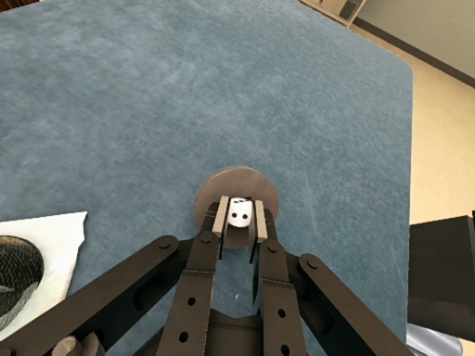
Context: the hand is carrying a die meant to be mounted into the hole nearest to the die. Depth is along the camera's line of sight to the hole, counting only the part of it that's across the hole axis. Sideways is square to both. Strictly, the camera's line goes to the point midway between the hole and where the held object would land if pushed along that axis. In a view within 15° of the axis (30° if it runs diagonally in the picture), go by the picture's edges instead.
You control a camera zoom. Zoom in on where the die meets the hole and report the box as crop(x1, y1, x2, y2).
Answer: crop(180, 160, 280, 260)
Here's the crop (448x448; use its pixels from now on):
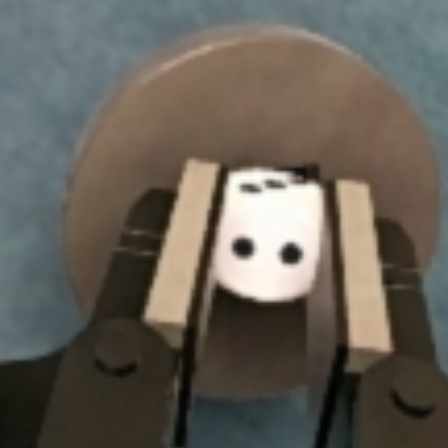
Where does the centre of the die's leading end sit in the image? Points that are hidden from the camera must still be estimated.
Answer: (269, 215)
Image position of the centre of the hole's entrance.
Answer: (262, 229)
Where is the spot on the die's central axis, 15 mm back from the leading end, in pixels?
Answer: (267, 247)
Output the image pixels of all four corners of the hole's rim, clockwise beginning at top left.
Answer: (196, 178), (319, 163), (323, 276), (205, 294)
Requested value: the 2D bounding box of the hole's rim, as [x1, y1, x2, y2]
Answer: [196, 163, 323, 294]
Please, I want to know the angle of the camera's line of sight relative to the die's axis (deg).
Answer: 19 degrees
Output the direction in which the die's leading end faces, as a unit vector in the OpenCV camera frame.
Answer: [0.04, -0.16, 0.99]
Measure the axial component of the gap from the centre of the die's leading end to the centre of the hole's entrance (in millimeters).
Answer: 3.5 mm
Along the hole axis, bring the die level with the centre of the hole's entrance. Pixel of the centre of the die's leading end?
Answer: (265, 207)
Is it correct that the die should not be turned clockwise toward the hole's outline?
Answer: Yes
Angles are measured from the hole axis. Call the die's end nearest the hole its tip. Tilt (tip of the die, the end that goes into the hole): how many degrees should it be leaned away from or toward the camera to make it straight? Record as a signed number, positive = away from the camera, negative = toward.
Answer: -10°
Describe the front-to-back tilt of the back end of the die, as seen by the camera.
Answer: Leaning toward the camera
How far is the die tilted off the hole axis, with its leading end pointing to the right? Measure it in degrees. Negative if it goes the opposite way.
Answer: 10
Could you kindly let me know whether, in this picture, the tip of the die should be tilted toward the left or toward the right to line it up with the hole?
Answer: The tip should be tilted toward the left.
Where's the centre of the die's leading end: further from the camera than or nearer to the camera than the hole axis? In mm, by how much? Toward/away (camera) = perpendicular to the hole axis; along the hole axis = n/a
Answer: nearer, 3.4 mm
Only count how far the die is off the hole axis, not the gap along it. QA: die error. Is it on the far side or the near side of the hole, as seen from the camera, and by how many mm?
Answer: Near side, 3.4 mm
